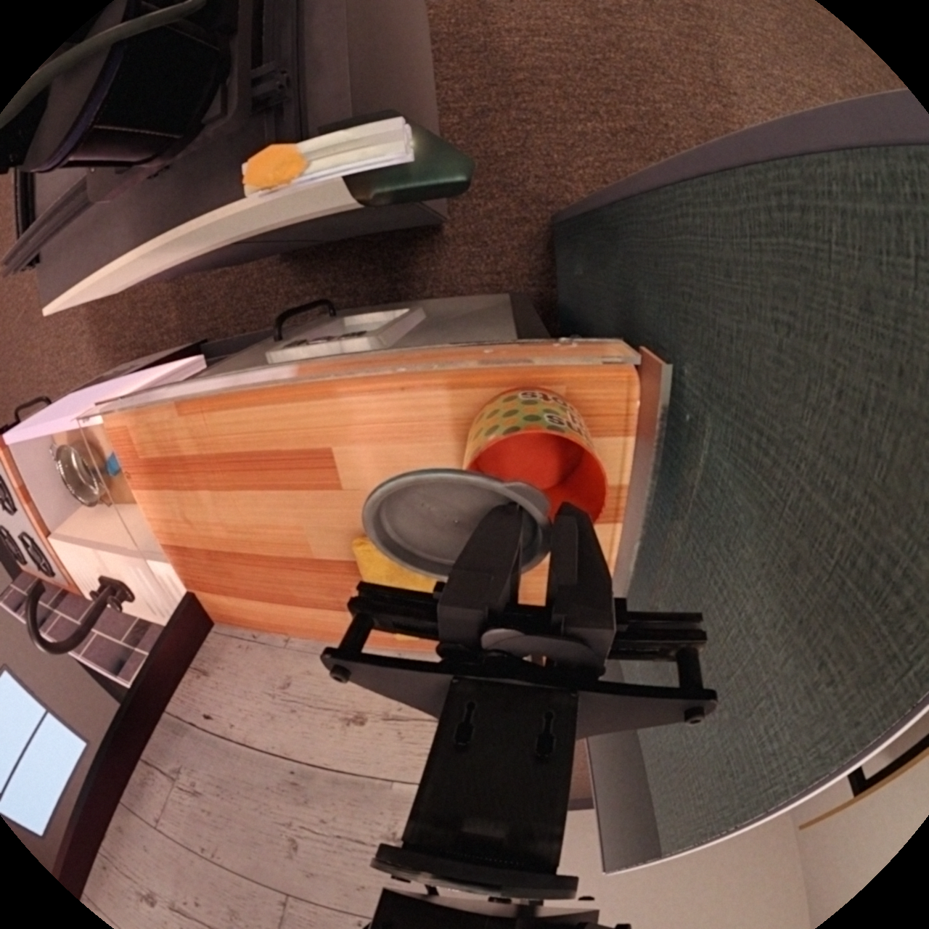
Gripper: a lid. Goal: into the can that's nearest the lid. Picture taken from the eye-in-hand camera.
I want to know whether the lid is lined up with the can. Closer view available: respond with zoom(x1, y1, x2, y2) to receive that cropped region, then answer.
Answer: zoom(170, 220, 650, 700)
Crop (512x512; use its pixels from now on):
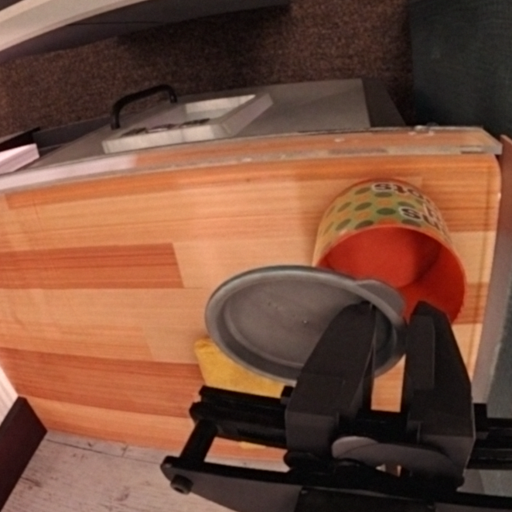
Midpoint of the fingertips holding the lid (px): (393, 329)
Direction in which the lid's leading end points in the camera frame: [0.11, -0.71, 0.69]
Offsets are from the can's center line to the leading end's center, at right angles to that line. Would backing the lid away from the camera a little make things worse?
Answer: No
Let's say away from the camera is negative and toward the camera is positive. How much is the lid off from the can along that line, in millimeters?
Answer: +8.6 mm
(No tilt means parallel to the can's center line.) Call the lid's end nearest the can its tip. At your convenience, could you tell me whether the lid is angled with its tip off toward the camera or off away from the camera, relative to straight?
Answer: Toward
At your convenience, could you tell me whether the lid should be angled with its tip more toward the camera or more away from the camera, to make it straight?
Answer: Away
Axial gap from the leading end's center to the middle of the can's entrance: 29.0 mm
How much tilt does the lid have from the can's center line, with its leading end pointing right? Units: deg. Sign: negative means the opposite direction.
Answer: 2
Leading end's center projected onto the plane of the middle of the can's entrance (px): (315, 277)
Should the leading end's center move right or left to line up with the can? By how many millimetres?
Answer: 28.8 mm right
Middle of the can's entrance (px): (388, 297)
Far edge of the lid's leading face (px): (312, 366)
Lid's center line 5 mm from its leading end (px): (305, 336)
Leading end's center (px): (307, 323)
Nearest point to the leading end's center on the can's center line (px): (392, 346)
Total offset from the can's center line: 30.1 mm
